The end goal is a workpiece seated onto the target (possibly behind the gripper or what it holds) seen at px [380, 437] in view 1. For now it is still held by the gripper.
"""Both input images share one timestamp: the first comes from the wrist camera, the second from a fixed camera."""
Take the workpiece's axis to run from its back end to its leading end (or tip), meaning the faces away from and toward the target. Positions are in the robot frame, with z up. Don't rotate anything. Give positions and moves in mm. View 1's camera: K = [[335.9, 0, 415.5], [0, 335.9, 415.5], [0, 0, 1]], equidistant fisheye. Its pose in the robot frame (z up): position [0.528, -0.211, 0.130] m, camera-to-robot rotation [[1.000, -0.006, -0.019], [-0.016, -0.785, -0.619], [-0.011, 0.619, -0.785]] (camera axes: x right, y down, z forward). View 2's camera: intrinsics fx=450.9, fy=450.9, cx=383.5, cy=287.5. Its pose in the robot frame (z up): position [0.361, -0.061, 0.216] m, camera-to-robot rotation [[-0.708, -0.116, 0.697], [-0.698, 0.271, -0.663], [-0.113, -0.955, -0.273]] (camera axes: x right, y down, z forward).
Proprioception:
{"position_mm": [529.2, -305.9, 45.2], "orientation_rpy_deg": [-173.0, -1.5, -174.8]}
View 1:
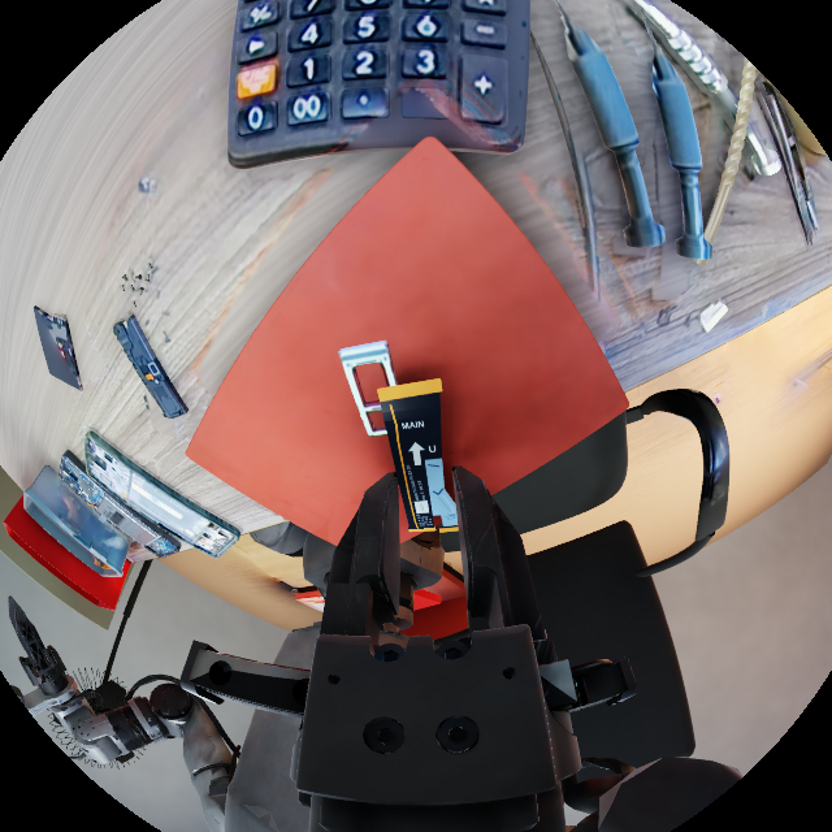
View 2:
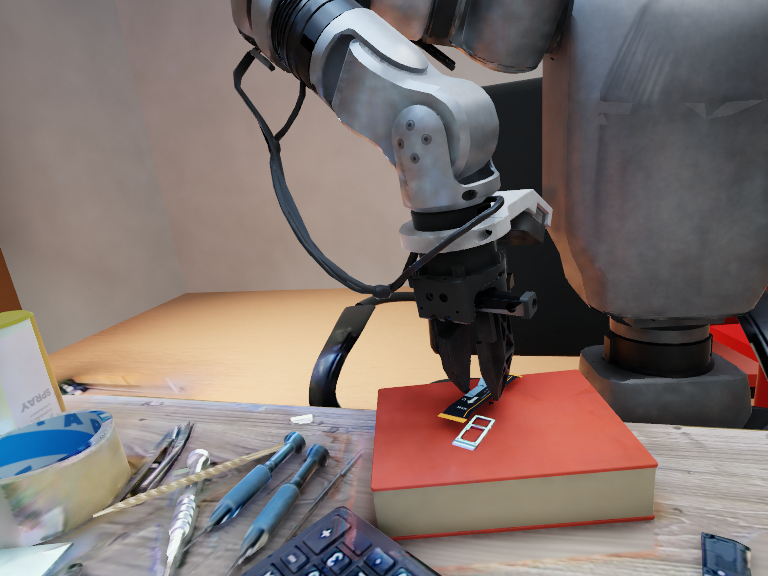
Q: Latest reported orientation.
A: [-173.0, -1.5, -174.8]
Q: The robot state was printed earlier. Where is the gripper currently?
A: [529.2, -305.9, 45.2]
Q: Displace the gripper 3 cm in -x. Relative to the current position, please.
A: [-30.0, 0.0, 0.0]
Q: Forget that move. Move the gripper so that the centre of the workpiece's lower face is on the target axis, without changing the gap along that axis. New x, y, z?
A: [514.3, -290.8, 45.2]
